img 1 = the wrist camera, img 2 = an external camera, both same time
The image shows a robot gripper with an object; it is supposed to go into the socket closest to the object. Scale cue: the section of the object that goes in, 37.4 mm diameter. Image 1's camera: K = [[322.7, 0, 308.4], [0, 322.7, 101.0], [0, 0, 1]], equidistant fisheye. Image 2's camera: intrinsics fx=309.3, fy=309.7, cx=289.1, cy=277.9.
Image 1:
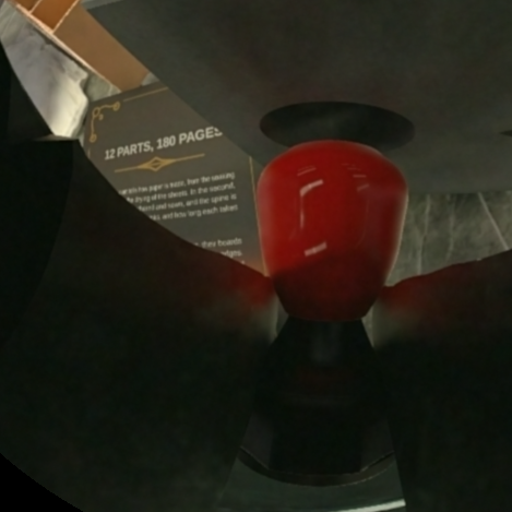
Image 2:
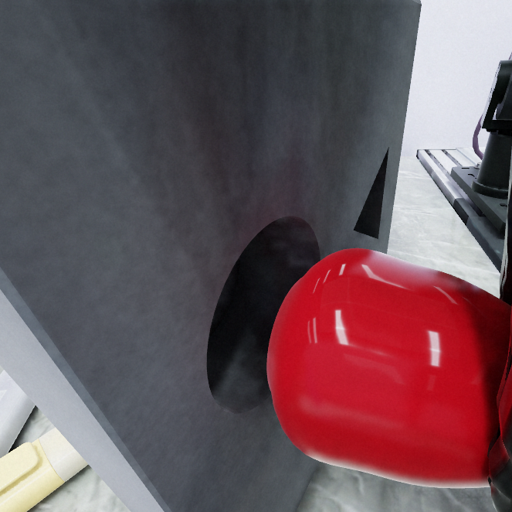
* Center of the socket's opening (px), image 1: [337, 134]
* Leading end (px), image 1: [334, 154]
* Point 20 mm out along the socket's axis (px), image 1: [332, 212]
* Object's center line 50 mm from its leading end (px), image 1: [322, 349]
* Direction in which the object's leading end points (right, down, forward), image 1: [0.07, -0.86, 0.50]
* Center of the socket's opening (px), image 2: [277, 315]
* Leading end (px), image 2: [295, 334]
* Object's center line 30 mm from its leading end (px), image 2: [463, 382]
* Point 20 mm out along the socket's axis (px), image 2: [373, 349]
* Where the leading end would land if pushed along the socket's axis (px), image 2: [276, 327]
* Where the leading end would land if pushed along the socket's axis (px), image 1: [335, 138]
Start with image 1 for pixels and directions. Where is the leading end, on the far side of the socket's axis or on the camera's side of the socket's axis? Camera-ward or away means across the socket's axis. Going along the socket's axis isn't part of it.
Far side
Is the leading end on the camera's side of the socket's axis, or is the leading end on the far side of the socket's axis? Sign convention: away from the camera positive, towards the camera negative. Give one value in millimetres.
2.9
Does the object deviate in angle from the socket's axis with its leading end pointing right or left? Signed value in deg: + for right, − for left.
-1
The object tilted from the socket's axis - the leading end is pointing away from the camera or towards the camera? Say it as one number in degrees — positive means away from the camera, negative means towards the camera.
5
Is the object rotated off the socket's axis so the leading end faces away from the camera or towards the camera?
Away
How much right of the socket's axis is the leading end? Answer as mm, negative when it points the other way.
-0.4
